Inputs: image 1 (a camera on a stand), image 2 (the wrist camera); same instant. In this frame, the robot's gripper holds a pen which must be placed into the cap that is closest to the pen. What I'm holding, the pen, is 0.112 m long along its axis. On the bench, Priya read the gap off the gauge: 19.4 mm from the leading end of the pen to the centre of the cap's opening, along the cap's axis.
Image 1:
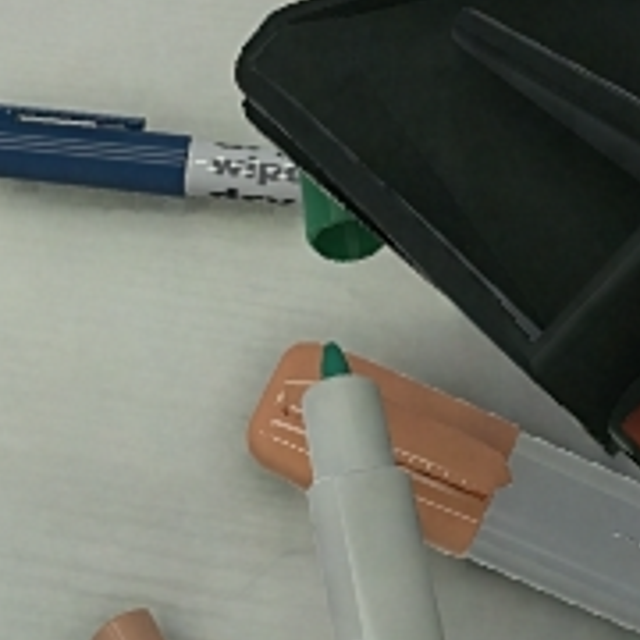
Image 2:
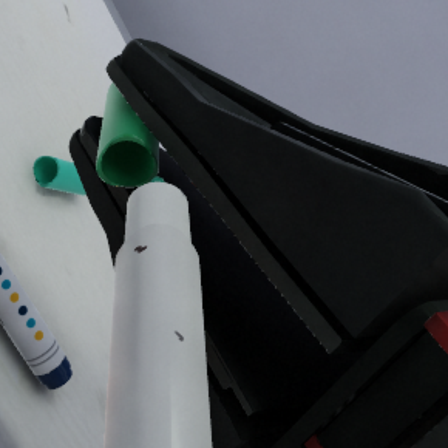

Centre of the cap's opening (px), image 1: (350, 240)
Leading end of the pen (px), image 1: (330, 342)
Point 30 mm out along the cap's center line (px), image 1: (376, 449)
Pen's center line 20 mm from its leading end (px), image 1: (360, 499)
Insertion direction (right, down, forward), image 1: [-0.06, -0.91, 0.40]
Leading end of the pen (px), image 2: (157, 178)
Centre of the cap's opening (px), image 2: (127, 164)
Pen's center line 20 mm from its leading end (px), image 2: (157, 264)
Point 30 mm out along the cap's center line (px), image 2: (119, 263)
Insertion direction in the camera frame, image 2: [0.00, -0.53, 0.85]
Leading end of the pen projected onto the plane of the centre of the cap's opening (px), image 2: (158, 122)
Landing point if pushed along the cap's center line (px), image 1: (314, 205)
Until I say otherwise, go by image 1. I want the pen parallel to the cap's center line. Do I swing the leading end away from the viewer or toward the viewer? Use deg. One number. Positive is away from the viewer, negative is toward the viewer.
2
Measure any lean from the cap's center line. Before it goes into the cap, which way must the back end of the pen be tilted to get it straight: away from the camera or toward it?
The back end must be tilted 2° toward the camera.
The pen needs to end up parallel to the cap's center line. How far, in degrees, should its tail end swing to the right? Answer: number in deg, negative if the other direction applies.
-4
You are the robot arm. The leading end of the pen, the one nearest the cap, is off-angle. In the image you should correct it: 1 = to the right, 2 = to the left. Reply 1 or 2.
1
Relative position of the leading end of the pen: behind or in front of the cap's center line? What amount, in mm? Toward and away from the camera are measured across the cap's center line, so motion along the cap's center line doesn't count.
9.8 mm in front
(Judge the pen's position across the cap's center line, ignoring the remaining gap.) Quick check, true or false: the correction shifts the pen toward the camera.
False
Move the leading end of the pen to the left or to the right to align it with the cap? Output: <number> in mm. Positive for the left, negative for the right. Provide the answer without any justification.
-4.1
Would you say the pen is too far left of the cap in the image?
Yes
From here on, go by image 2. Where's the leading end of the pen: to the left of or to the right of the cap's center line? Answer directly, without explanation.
Right
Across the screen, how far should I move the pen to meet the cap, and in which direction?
5.4 mm to the left
